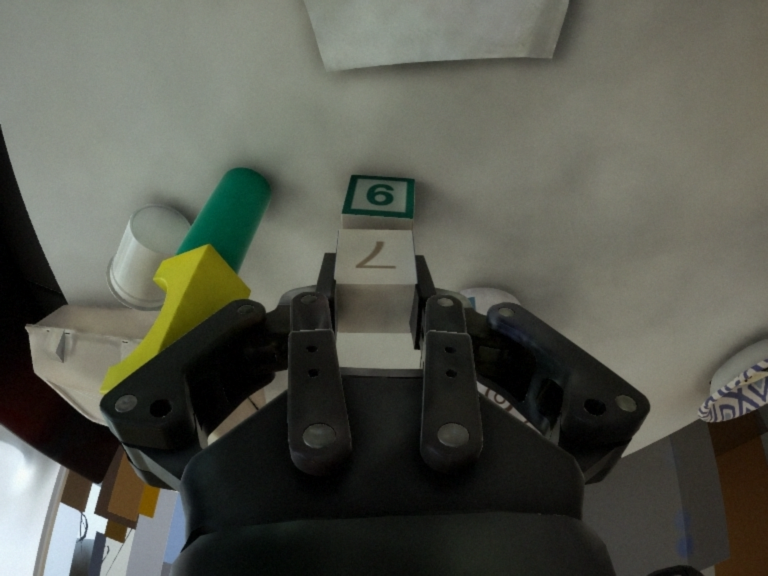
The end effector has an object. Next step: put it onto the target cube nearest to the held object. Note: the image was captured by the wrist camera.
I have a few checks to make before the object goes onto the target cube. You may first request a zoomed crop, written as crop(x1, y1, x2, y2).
crop(330, 210, 470, 350)
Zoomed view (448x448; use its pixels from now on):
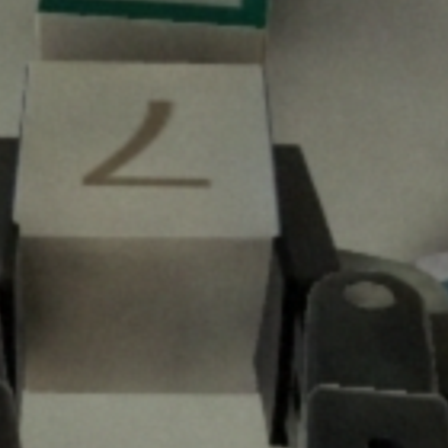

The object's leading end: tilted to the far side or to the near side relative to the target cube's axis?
far side

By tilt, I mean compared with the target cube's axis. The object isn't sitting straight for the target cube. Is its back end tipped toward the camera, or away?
Toward

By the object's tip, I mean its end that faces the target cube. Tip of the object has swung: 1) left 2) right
1

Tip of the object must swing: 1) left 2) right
2

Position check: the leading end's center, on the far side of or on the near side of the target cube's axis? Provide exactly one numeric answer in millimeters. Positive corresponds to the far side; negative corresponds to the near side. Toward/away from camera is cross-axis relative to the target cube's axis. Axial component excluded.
2

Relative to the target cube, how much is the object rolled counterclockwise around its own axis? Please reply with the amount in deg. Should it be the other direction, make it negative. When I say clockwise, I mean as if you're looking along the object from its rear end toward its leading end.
0

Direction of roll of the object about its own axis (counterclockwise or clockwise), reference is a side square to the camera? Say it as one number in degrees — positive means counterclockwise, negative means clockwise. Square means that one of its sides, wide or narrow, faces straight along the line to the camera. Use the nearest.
-1
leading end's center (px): (143, 146)
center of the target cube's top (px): (148, 104)
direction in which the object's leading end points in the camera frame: [-0.02, -0.74, 0.67]

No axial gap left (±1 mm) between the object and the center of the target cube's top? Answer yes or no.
no
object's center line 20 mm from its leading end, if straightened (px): (128, 261)
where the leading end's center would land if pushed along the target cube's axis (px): (147, 117)
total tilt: 5 deg
